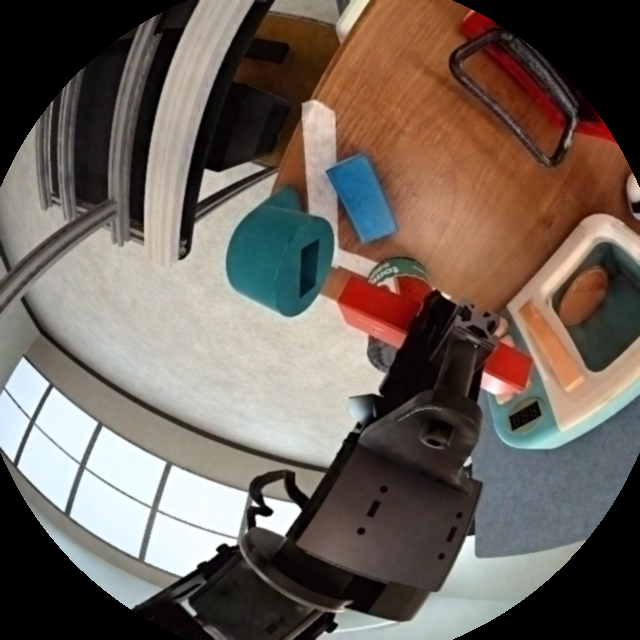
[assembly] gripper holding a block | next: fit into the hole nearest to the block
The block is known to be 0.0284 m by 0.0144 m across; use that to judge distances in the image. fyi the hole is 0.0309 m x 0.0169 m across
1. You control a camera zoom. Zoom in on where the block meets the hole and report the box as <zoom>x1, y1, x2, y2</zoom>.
<zoom>250, 130, 570, 450</zoom>
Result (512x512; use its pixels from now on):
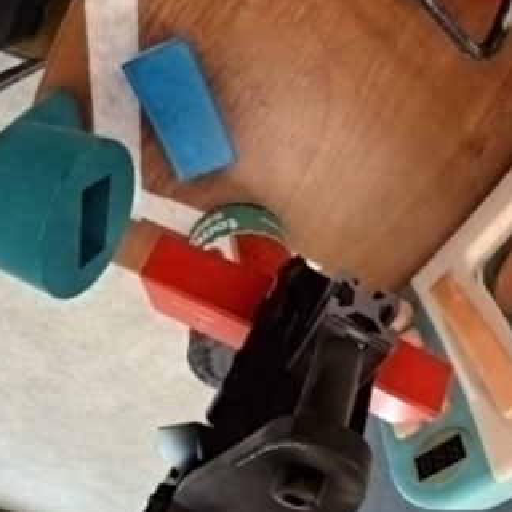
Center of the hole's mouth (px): [94, 222]
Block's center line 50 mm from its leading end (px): [313, 345]
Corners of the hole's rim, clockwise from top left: [82, 190], [111, 173], [104, 248], [79, 270]
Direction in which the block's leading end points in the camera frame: [-0.84, -0.40, 0.37]
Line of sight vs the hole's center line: 63.2°
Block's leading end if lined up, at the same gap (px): [172, 252]
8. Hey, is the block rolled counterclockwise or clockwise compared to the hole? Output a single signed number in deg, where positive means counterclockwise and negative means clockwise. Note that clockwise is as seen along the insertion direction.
33.2
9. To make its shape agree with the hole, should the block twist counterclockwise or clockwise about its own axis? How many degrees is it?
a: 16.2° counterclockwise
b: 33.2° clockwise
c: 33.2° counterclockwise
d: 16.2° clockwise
b
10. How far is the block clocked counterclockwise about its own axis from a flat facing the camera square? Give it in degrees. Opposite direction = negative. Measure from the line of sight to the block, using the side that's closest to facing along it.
-18.2
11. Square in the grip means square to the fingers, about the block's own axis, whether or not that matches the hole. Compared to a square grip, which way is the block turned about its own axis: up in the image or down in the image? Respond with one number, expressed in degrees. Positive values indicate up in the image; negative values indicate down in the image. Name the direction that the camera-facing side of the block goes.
-24.4
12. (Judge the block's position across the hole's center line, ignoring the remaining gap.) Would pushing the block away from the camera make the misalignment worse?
No
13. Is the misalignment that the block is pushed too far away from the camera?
No
